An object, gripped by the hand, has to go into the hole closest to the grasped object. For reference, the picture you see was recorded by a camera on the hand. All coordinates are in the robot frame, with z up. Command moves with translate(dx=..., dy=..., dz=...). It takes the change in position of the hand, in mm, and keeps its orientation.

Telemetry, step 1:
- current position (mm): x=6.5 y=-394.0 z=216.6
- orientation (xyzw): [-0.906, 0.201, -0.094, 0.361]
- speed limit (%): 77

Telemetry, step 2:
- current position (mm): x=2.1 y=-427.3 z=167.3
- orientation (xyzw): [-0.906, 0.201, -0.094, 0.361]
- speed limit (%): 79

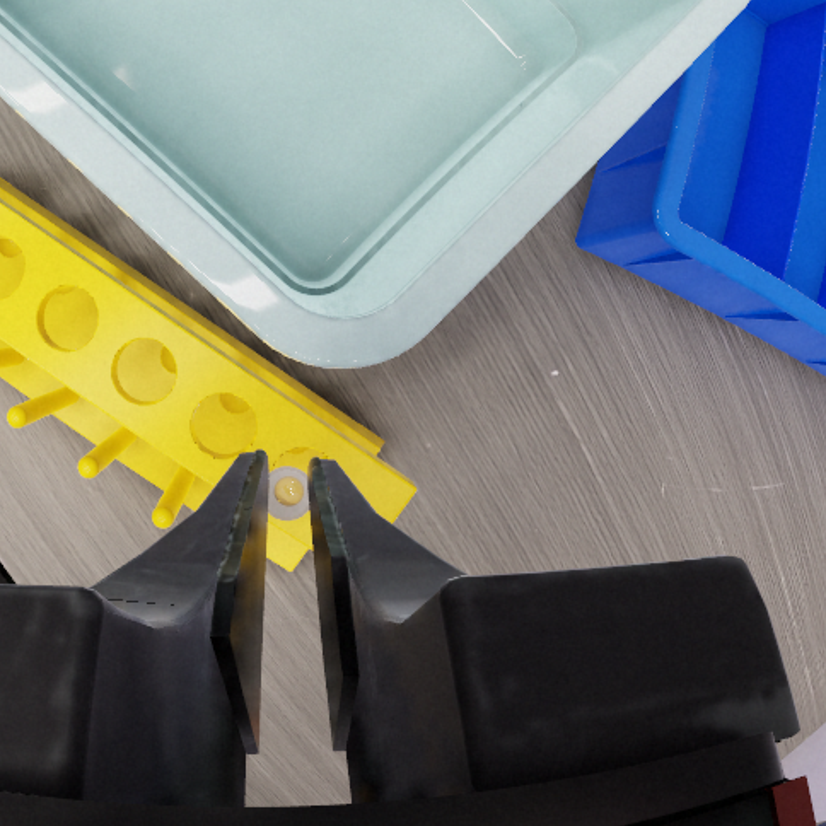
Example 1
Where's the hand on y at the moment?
-427.3
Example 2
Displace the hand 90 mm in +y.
translate(dx=0.0, dy=90.0, dz=0.0)
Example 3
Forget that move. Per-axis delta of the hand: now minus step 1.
x=-4.4 y=-33.3 z=-49.3
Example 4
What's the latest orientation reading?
[-0.906, 0.201, -0.094, 0.361]
